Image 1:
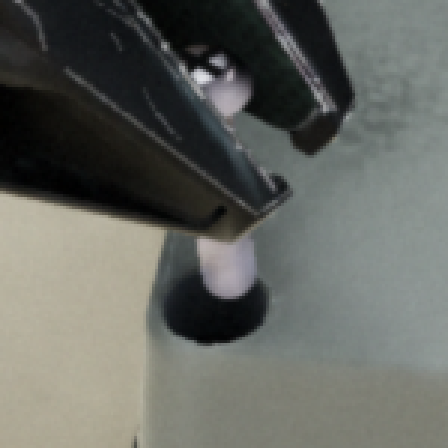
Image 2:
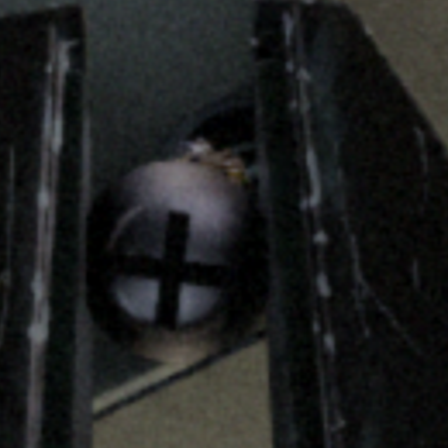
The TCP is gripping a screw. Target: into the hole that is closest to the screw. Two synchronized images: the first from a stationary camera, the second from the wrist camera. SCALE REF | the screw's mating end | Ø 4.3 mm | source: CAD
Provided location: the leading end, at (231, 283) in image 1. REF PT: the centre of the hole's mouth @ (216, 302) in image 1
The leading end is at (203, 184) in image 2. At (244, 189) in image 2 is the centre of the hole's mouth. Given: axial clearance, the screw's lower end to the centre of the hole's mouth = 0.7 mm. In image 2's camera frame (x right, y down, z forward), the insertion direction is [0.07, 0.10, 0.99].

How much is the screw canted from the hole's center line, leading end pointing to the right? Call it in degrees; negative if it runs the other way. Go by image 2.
-0.5

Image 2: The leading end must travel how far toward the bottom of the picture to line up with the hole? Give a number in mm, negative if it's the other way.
0.2

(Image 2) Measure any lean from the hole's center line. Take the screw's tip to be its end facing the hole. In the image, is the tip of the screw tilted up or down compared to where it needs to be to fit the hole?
up

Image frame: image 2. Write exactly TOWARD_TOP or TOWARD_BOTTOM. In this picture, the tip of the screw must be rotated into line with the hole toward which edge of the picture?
TOWARD_BOTTOM
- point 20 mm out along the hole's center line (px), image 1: (220, 134)
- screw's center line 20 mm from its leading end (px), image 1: (203, 102)
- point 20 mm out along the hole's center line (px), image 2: (221, 183)
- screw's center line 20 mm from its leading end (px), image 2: (178, 253)
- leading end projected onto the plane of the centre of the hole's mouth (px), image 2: (204, 184)
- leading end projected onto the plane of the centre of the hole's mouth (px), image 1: (230, 289)

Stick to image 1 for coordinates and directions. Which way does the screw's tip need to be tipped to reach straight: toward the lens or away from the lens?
Away from the lens, by 4.1°.

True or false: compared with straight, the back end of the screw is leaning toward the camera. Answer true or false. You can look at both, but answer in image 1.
false
